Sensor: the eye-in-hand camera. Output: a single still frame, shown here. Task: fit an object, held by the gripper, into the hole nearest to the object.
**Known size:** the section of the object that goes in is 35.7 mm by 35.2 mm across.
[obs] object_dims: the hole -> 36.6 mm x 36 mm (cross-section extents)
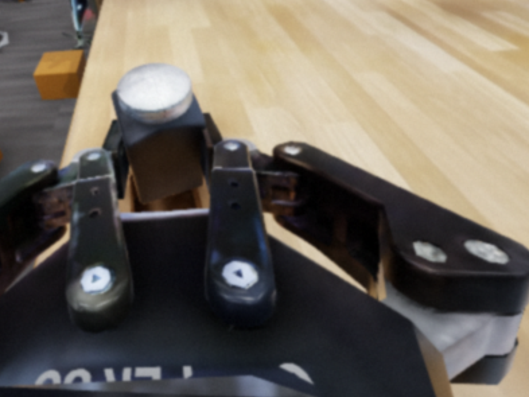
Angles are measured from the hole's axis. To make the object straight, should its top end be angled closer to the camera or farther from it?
It should be angled farther from the camera.
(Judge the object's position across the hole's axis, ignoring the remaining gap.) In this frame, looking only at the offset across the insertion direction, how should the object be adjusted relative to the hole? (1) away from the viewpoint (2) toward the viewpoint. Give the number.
2
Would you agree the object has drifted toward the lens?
No
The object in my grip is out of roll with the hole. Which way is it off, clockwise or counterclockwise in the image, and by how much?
Counterclockwise, by 11°.
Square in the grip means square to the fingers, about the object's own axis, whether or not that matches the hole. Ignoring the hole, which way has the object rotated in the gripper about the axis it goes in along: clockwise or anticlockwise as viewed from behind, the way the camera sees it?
anticlockwise
